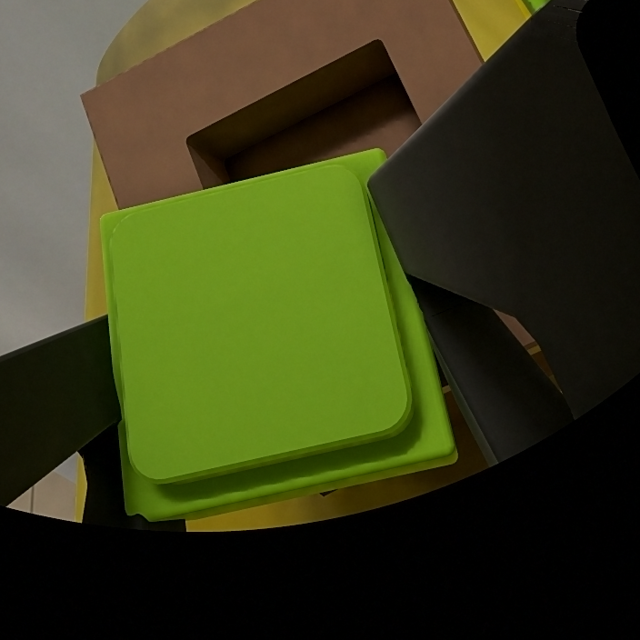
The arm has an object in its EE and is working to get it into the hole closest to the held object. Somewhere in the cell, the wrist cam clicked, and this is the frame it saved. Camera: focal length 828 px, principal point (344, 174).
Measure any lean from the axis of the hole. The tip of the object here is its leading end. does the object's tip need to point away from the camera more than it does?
no

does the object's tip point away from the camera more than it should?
yes

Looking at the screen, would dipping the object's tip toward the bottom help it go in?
No

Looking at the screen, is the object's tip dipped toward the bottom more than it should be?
Yes

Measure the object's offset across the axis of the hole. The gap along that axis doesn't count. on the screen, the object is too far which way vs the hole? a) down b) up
a

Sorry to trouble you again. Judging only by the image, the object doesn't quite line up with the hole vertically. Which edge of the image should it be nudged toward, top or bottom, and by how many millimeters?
Top, 21.2 mm

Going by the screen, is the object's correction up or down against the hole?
The correction is up on the screen.

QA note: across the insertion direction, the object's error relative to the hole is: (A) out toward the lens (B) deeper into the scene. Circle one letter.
A

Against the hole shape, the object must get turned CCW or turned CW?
CCW

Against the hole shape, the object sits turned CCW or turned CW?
CW

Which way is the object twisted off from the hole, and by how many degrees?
Clockwise, 10°

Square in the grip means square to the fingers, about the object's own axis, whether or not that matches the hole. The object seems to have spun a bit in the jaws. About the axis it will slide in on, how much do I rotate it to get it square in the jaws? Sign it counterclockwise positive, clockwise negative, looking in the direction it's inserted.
10°

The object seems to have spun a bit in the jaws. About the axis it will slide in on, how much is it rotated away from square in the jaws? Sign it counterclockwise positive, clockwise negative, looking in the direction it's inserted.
-10°

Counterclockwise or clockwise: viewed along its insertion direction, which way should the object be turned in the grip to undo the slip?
It should be turned counterclockwise in the grip.
